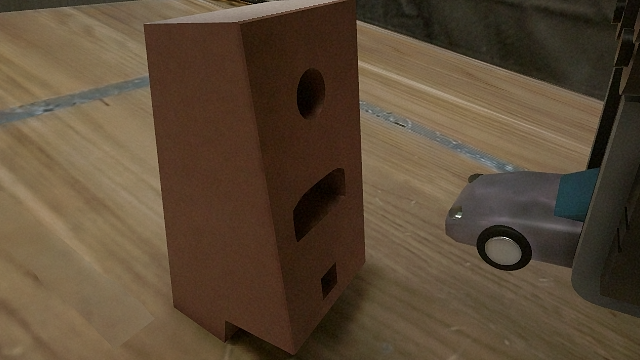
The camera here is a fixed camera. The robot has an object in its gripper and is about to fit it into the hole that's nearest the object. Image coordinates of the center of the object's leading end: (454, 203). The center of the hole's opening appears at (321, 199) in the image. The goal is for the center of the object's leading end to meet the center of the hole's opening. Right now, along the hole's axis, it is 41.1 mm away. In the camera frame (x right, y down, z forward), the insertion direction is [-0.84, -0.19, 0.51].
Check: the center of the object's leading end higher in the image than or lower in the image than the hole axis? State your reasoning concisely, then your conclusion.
Leading end at (454, 203), hole at (321, 199)
Gap along the axis ≈ 41.1 mm
Pushed straight in, it lands at (319, 173)
Its miss has a component of 24.5 px up in the image
Scale that way ≈ 3.18 px/mm
Offset = 24.5 / 3.18 = 7.7 mm
=> higher
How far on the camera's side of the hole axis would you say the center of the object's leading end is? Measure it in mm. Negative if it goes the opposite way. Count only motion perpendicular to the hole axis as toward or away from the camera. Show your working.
Leading end at (454, 203), hole at (321, 199)
Gap along the axis ≈ 41.1 mm
Pushed straight in, it lands at (319, 173)
Its miss has a component of 8.3 px toward the camera
Scale that way ≈ 1.59 px/mm
Offset = 8.3 / 1.59 = 5.2 mm
=> +5.2
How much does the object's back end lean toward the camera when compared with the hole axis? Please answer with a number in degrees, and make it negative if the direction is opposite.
+2
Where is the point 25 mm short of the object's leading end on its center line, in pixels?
(568, 221)
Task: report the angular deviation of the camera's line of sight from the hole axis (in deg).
61 degrees
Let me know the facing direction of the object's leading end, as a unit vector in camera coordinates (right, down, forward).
[-0.84, -0.13, 0.53]
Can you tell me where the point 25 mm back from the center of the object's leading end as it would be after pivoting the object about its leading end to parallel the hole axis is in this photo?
(567, 227)
